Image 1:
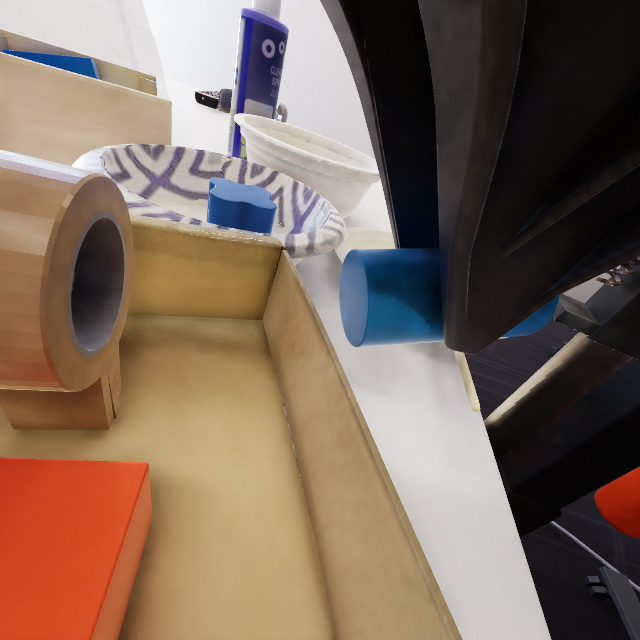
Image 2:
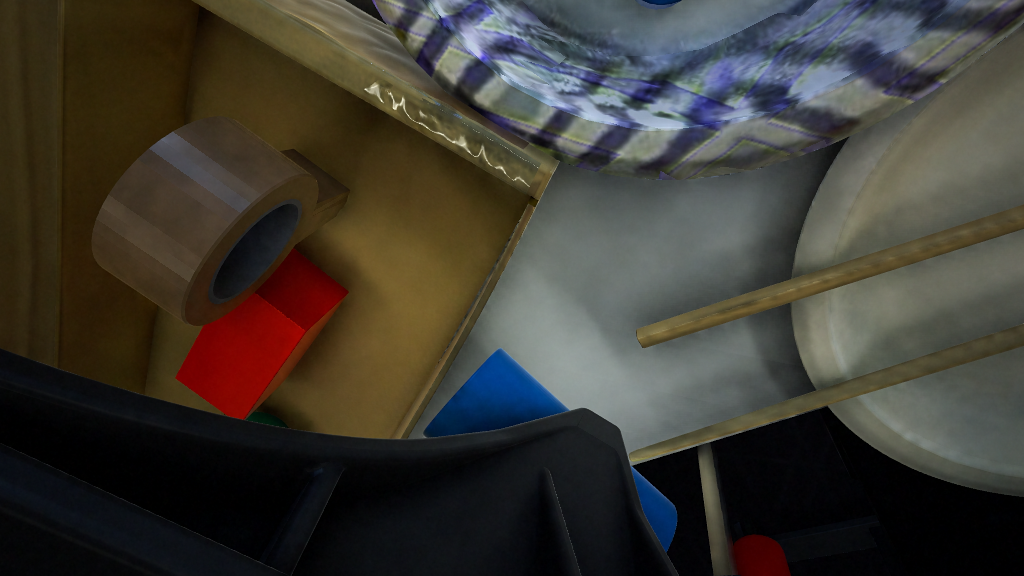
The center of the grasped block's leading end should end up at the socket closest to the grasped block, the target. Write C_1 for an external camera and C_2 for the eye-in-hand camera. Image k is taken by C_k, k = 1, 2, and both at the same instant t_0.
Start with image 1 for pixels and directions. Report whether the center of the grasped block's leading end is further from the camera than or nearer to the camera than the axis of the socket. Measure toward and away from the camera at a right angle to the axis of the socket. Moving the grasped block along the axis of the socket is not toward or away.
Further

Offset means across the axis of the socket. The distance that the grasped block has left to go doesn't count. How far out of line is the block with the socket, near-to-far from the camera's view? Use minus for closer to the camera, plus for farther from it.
+1.7 mm

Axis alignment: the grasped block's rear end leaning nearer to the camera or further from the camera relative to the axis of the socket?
Nearer

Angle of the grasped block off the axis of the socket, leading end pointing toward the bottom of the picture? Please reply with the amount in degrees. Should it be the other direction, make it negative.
11

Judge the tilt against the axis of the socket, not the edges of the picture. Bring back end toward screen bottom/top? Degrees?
Toward screen bottom, 11°
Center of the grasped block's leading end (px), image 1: [351, 298]
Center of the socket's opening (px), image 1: [102, 285]
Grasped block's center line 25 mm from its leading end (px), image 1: [427, 295]
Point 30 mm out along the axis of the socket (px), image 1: [236, 303]
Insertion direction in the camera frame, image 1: [-0.94, -0.12, -0.32]
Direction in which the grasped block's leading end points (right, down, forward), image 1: [-0.98, 0.05, -0.19]
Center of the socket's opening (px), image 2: [258, 251]
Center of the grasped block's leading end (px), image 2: [462, 389]
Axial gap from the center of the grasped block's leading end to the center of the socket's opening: 63.0 mm
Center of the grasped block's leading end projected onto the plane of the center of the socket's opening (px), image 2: [254, 243]
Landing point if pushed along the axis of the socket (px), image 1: [108, 259]
